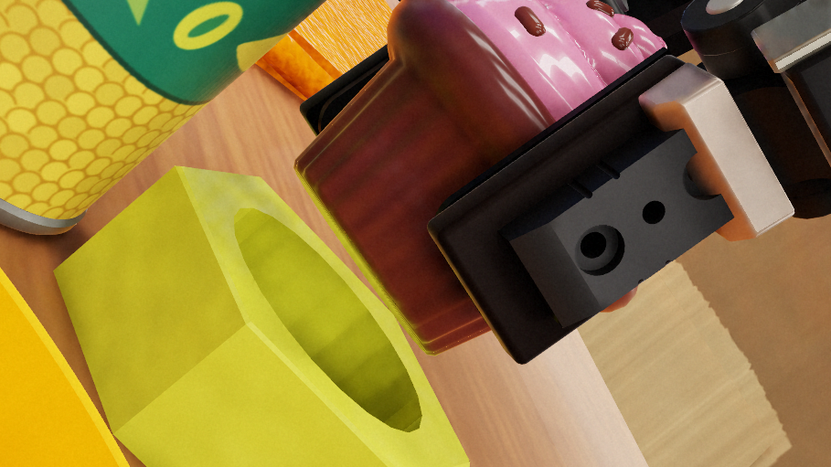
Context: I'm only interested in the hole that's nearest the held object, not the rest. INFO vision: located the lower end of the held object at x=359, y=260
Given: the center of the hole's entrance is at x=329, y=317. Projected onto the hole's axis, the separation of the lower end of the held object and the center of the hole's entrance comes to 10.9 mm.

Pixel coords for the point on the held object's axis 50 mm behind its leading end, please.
x=653, y=51

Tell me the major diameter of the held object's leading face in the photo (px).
243 px

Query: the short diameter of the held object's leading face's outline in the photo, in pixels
12 px

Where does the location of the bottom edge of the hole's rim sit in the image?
x=419, y=428

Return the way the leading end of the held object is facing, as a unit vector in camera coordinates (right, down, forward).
[-0.82, 0.58, -0.03]

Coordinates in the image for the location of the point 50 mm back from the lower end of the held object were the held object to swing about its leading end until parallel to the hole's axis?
x=644, y=26

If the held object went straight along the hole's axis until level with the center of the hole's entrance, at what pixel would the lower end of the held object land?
x=301, y=309

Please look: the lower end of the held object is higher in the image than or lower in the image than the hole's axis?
higher

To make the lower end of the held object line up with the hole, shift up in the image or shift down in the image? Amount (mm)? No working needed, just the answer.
down, 3.4 mm

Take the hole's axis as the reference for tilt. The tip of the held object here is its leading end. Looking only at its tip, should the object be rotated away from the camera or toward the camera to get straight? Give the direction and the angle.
Away from the camera, 17°

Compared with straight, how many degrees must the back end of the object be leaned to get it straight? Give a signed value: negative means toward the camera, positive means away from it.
-17°

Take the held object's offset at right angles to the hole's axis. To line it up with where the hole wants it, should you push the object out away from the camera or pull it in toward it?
Push out

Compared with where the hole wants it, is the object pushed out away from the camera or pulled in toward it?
Pulled in

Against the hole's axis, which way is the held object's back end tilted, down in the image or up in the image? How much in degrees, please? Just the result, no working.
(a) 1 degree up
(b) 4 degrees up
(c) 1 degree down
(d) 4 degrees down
d
